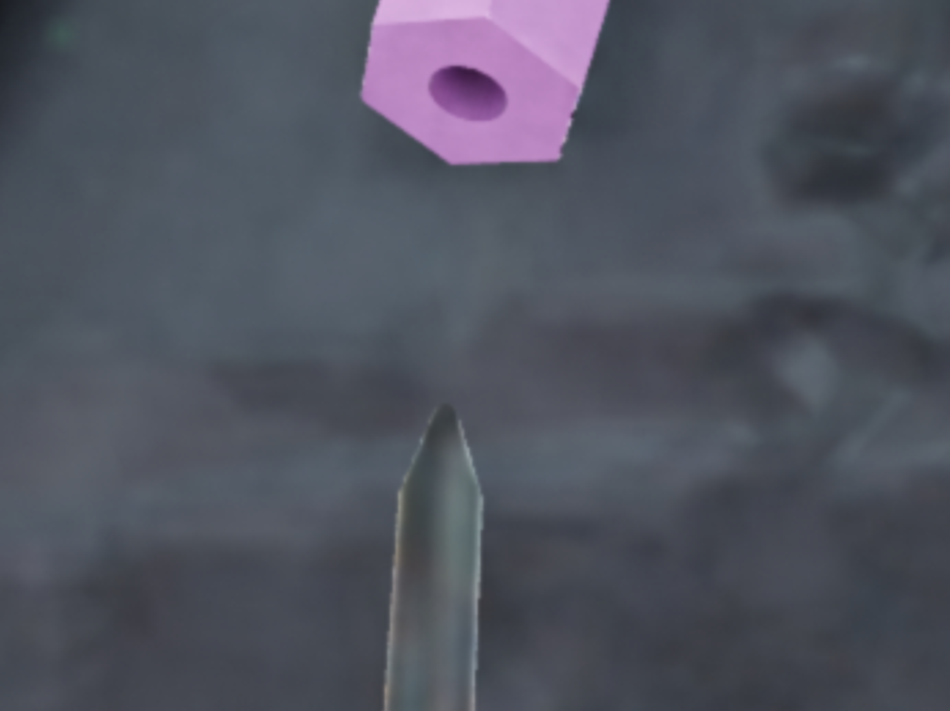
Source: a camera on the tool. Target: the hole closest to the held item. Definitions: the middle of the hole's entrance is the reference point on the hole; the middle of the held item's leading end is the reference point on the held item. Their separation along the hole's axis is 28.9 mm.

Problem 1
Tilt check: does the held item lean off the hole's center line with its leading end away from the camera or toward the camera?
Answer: away
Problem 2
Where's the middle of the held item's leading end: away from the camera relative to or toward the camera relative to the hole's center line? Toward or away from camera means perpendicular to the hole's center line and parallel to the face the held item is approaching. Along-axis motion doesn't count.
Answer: toward
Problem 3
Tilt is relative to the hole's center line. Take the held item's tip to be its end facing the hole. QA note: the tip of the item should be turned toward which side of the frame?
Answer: Right
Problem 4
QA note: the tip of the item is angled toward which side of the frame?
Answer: Left
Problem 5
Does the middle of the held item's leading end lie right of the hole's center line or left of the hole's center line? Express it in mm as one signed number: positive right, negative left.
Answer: 5.5
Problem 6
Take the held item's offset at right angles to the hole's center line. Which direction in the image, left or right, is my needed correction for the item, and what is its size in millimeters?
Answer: Left, 5.5 mm
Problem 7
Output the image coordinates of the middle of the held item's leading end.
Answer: (445, 410)
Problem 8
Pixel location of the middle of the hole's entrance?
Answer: (467, 94)
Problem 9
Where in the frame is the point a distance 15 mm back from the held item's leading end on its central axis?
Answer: (434, 604)
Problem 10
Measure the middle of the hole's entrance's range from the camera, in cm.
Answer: 15.3 cm
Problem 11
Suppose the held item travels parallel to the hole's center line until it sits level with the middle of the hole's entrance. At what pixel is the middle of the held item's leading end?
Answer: (549, 83)
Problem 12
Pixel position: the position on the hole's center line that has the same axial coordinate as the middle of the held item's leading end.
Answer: (357, 413)
